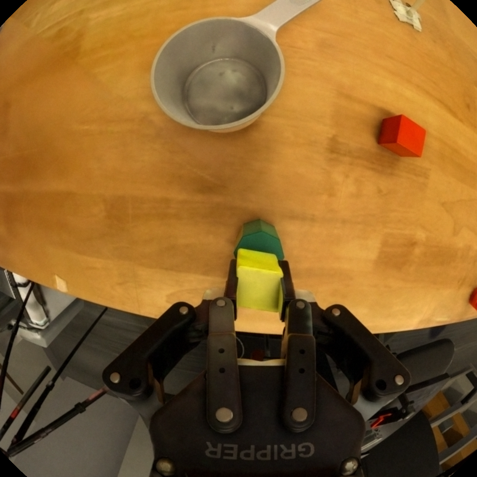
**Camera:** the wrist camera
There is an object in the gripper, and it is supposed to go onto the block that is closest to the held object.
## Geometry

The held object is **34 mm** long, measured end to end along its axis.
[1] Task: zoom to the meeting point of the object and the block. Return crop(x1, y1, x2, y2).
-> crop(200, 190, 310, 300)
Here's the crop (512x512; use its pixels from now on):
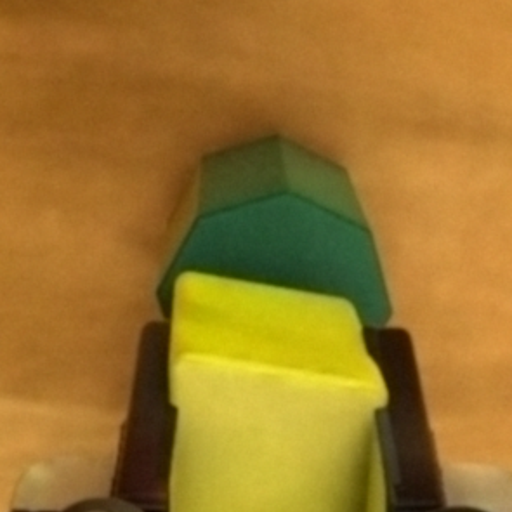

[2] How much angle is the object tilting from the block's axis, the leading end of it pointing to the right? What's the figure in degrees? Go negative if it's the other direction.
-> -1.3

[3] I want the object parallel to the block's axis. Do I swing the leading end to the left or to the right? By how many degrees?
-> right, 1.3°

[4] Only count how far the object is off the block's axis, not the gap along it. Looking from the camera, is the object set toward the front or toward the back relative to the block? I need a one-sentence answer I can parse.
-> It is set toward the back.

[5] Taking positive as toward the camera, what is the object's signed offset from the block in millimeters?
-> -7 mm

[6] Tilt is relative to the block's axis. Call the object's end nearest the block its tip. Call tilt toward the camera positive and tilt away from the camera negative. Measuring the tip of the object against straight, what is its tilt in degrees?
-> -3.8°

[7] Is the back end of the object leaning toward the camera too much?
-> Yes

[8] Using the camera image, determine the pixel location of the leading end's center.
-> [263, 368]

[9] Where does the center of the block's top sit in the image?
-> [275, 305]

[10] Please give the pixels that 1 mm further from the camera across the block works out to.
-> 5.5

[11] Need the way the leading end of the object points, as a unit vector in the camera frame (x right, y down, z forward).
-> [0.03, -0.27, 0.96]

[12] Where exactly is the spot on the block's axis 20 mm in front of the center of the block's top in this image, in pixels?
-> [281, 359]

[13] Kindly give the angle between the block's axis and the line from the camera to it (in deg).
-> 24.0°

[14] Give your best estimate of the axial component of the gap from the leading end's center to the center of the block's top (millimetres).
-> 9 mm

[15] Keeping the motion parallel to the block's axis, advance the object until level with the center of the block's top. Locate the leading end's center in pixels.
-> [261, 345]
